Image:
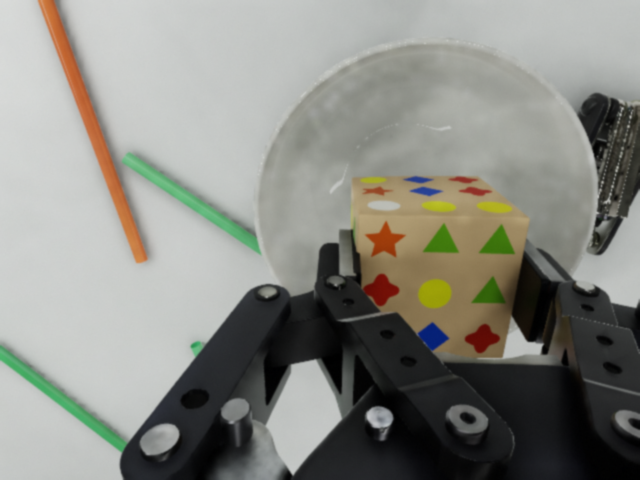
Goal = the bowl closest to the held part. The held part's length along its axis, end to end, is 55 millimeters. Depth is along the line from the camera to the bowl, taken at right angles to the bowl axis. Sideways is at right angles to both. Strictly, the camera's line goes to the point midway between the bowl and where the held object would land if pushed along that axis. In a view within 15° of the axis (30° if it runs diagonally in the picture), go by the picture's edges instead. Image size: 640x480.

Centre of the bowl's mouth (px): (420, 221)
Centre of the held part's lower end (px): (410, 234)
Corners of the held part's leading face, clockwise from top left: (351, 175), (478, 175), (464, 287), (350, 286)
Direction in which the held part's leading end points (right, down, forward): [0.05, -0.37, 0.93]
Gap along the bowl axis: 4.4 mm
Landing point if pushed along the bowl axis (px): (409, 230)

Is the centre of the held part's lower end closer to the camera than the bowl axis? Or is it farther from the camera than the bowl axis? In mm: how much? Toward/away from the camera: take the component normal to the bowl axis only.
Farther, 2.2 mm

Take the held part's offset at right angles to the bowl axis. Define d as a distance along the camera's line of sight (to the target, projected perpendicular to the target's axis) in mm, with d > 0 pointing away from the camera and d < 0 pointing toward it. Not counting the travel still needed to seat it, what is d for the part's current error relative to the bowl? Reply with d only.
2.2

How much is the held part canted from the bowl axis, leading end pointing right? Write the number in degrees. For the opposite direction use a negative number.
-1

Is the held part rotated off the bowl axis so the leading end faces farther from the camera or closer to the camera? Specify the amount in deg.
Farther, 1°
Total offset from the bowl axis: 6.5 mm
